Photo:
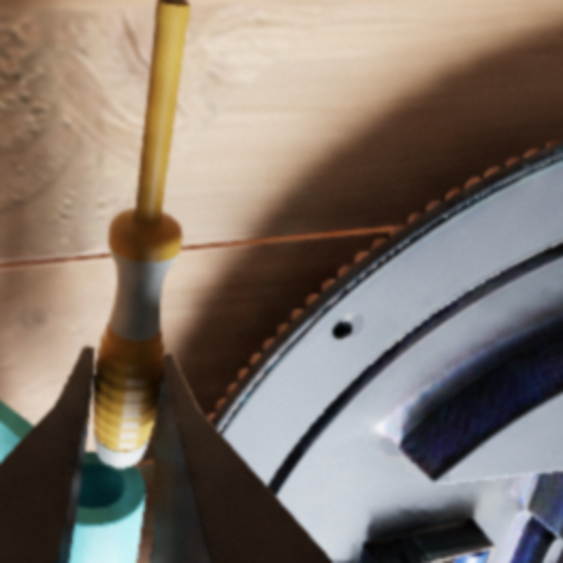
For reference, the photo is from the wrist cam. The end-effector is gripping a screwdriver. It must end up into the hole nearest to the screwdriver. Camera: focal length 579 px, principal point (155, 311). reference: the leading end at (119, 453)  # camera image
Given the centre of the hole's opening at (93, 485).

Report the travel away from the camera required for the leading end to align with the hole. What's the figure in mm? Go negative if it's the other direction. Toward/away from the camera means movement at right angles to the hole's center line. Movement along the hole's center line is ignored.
-4
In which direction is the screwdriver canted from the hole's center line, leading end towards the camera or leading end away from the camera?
away
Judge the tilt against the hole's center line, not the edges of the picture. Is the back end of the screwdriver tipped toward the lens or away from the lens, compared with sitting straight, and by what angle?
Toward the lens, 10°
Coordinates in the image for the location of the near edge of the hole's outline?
(90, 508)
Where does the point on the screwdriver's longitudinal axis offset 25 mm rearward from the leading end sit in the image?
(126, 392)
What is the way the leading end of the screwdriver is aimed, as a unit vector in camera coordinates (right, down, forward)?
[-0.12, 0.81, 0.58]
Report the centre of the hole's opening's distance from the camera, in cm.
17.9 cm
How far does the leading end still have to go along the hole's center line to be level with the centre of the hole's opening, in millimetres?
9 mm
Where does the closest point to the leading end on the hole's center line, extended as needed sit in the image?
(95, 460)
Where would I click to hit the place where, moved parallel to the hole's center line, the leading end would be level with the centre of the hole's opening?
(116, 477)
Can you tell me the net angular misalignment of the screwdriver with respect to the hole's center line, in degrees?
10
